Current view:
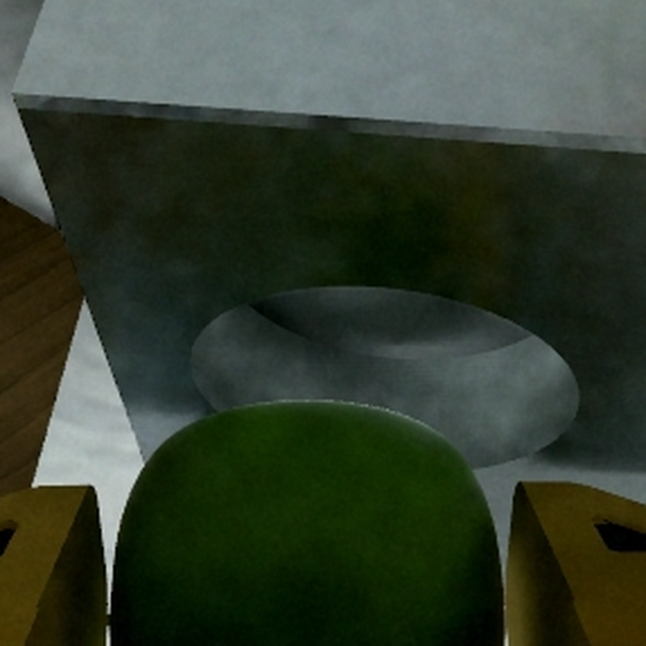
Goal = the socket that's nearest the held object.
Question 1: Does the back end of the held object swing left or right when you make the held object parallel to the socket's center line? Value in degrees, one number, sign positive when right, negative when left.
-8
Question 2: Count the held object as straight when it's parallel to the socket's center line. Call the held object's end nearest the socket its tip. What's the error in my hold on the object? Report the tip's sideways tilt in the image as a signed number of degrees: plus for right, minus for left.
-8°
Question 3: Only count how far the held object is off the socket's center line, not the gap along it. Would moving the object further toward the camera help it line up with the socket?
Yes
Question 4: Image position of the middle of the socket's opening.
[380, 391]
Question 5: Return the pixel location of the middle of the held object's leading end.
[306, 465]
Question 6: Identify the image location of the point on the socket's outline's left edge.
[190, 366]
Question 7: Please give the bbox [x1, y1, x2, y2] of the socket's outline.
[191, 286, 578, 473]
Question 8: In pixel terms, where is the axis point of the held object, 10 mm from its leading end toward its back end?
[306, 592]
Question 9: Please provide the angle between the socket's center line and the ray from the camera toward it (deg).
63°
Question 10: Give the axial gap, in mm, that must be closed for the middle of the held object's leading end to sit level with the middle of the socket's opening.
7 mm
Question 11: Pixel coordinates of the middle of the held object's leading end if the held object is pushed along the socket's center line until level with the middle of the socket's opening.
[317, 387]
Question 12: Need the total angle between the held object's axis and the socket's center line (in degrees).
8°
